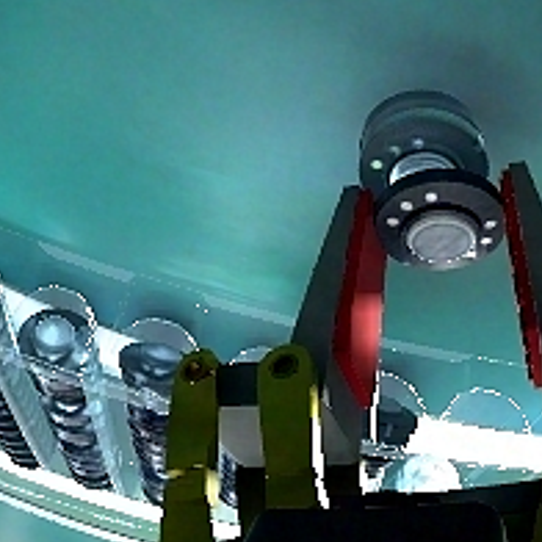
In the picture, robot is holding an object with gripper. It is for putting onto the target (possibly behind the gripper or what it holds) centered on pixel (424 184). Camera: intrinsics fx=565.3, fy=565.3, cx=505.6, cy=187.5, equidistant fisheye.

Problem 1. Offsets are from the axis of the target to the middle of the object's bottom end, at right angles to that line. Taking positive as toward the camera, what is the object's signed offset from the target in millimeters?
-7.7 mm
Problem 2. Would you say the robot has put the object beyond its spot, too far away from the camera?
Yes
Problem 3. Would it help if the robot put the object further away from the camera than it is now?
No
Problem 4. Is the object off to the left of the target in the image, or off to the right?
It's off to the right.
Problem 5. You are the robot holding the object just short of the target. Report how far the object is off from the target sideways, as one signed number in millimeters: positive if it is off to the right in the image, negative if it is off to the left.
+3.8 mm
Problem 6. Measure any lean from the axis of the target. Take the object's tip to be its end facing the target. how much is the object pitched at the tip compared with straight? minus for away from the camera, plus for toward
+5°
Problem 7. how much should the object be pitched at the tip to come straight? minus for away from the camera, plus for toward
-5°
